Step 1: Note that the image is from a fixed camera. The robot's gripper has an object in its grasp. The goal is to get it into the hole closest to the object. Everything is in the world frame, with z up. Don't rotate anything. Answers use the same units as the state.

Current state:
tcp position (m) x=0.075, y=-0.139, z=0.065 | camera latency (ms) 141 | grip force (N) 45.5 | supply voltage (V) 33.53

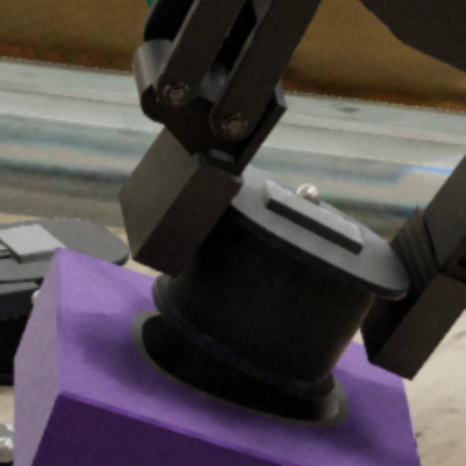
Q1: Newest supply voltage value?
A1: 33.53 V
